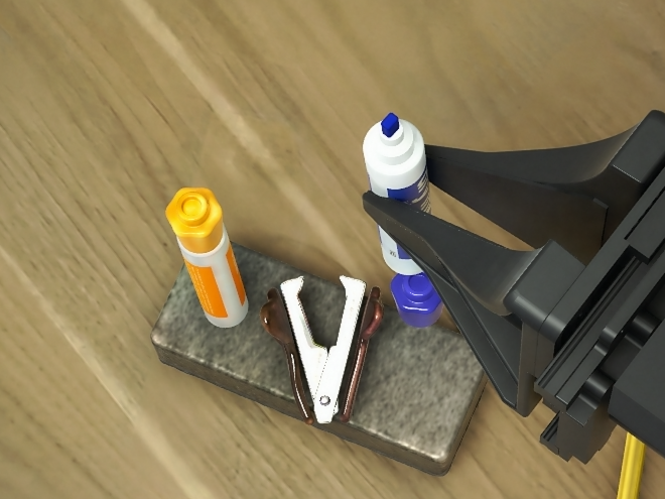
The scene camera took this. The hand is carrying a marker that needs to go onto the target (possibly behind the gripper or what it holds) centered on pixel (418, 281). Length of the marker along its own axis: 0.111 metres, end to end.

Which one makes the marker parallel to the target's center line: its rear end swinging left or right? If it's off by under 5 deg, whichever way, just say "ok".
ok
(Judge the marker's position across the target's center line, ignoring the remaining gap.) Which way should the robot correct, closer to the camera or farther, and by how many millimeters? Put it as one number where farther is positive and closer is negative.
-0.9 mm
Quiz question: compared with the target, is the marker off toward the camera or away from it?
Away from it
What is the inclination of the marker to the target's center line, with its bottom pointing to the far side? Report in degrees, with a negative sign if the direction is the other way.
-0.9
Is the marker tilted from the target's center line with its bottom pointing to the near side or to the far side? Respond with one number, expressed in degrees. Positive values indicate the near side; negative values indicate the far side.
0.9
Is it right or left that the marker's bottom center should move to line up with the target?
right
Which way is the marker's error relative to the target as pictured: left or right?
Left
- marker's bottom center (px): (409, 249)
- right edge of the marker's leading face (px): (436, 247)
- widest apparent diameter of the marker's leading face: 54 px
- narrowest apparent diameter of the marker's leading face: 51 px
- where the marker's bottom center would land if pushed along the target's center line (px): (411, 279)
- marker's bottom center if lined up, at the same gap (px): (416, 251)
